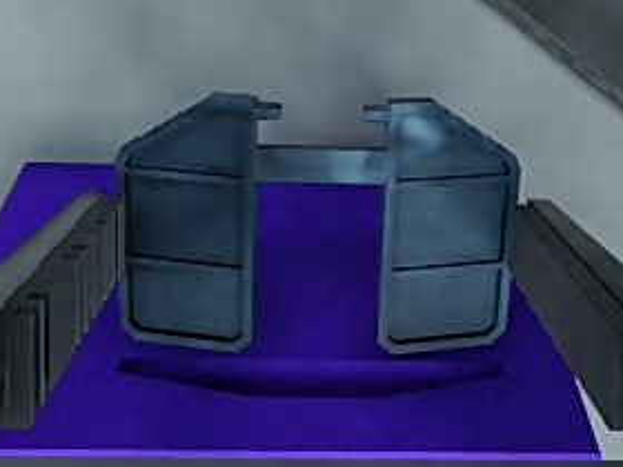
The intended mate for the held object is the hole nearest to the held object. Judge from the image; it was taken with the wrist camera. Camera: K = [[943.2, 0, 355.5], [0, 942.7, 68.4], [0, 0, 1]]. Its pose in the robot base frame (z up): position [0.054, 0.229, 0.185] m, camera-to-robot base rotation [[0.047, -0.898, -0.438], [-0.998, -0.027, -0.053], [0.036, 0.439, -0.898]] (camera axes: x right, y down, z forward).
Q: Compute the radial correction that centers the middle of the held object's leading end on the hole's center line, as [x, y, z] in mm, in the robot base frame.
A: [0.0, -0.1, 2.5]

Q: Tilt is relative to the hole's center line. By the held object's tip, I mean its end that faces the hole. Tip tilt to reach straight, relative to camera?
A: 10.0° away from the camera.

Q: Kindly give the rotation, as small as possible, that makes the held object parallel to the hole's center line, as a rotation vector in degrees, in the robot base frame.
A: [0, -10, 0]

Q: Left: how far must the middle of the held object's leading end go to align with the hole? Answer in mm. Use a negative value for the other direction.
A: -0.1

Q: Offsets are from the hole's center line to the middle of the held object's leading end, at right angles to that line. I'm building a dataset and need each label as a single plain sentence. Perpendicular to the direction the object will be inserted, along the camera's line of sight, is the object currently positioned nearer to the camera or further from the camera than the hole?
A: It is positioned further from the camera.

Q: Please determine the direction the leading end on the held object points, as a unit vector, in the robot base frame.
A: [-0.98, 0.00, 0.17]

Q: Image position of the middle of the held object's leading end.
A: [314, 343]

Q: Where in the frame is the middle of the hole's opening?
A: [313, 378]

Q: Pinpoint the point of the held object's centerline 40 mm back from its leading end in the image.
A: [321, 116]

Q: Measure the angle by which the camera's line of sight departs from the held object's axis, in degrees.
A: 57.8°

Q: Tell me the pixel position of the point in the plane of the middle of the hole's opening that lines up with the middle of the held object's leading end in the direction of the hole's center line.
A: [313, 367]
